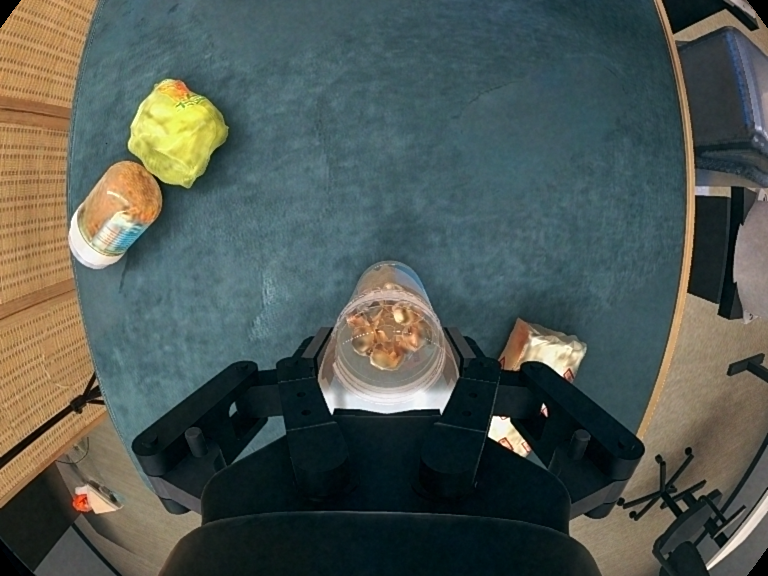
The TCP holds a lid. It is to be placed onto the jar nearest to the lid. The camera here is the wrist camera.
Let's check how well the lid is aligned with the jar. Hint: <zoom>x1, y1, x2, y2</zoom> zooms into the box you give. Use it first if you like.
<zoom>320, 250, 520, 450</zoom>
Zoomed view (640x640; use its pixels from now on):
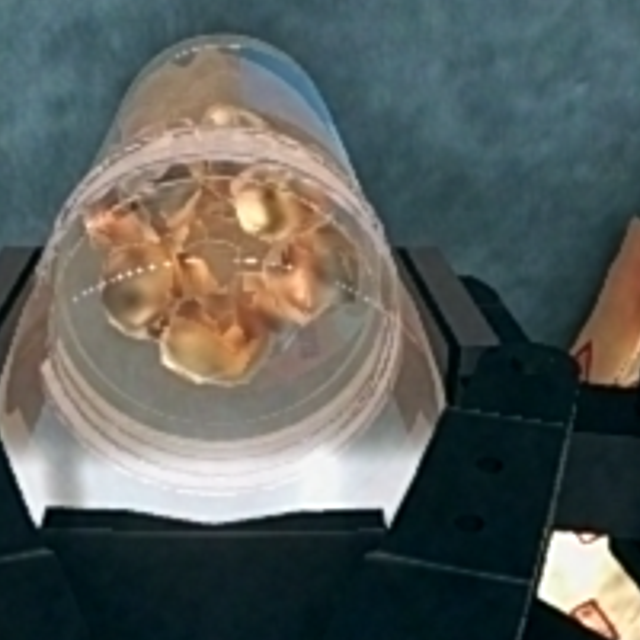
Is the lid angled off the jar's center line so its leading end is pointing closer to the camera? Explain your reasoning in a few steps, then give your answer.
If it were straight, the lid would be seen about 28° from end-on
It's seen about 35° from end-on
Its tail end leans 35 - 28 = 7° farther from the camera, so its leading end points closer to the camera
So: Yes
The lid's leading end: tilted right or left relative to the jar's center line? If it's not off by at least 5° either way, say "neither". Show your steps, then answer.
Leading end at (219, 384)
10 mm back along its center line: (219, 430)
If it were straight, that would be at (218, 423)
The difference has a component of 1.2 px right
At about 8.23 px/mm, that's 1.2 / 8.23 = 0.1 mm
Its tail end leans asin(0.1 / 10) = 1° that way, so its leading end points left
So: neither
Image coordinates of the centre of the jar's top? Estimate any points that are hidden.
(216, 338)
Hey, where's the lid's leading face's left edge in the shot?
(12, 377)
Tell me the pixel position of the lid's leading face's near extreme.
(225, 194)
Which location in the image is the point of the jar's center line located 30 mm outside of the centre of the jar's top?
(212, 449)
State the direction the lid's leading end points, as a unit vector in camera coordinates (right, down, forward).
[0.01, -0.34, 0.94]
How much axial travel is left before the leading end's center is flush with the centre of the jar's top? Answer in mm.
13.3 mm
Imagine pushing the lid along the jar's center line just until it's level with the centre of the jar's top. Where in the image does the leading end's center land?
(220, 340)
